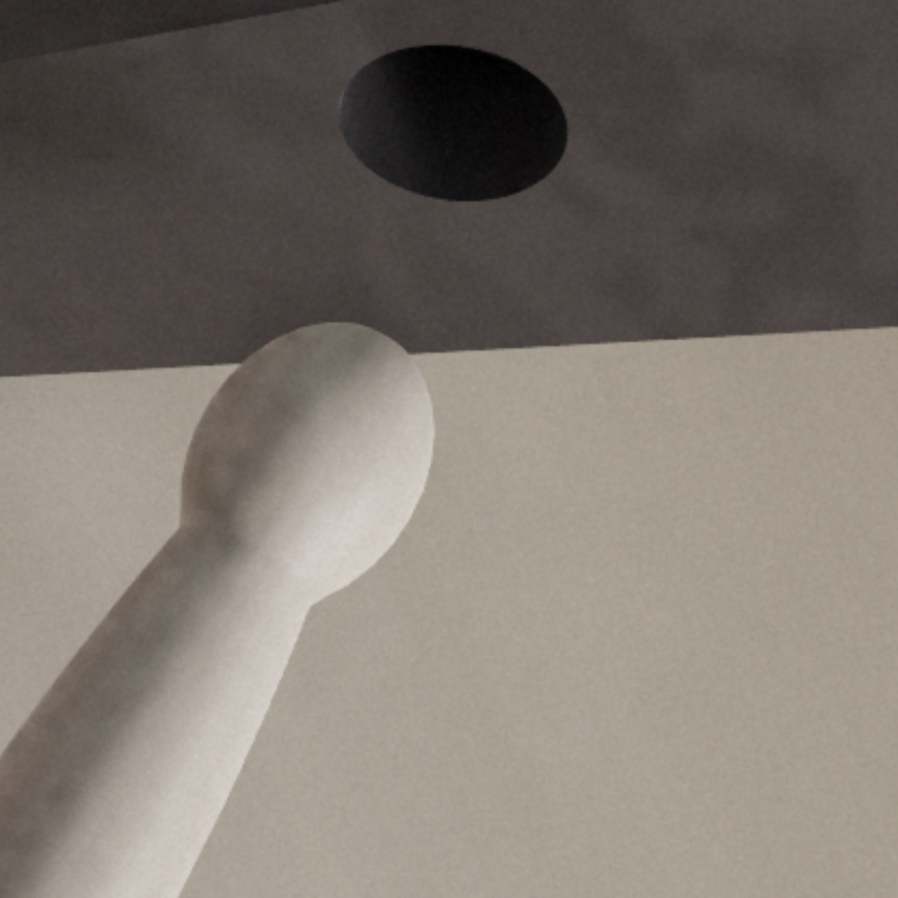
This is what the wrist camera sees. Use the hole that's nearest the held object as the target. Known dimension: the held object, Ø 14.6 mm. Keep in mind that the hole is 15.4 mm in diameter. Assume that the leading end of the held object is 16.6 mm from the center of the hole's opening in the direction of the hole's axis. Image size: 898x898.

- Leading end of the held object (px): (381, 340)
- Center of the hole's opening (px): (450, 127)
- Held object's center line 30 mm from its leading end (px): (143, 731)
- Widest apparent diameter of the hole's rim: 230 px
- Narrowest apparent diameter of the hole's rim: 153 px
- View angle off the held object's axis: 67°
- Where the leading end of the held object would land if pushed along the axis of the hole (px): (429, 147)
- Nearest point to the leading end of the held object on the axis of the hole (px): (402, 322)

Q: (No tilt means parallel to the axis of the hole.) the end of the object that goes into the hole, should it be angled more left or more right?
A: left

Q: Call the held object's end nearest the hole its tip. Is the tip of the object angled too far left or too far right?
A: Too far right

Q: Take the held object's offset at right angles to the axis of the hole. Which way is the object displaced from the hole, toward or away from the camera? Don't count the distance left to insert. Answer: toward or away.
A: away

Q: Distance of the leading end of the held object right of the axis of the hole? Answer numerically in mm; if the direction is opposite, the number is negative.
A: -1.1

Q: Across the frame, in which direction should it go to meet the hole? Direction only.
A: right

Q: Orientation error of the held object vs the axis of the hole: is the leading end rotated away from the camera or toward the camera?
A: Toward

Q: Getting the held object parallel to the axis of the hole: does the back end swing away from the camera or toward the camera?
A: Toward
